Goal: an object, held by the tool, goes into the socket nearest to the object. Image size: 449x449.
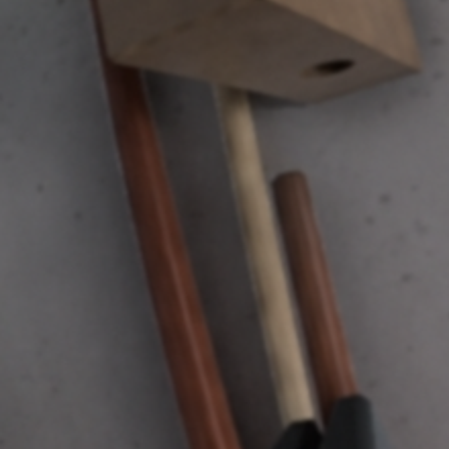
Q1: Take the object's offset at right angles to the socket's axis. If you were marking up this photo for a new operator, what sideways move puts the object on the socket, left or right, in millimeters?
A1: Right, 8 mm
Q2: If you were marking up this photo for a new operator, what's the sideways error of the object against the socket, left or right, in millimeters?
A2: Left, 8 mm
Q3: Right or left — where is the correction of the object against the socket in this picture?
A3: Right
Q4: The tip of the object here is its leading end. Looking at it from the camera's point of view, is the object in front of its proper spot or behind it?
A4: front
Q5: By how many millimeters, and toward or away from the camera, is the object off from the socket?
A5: 2 mm toward the camera.
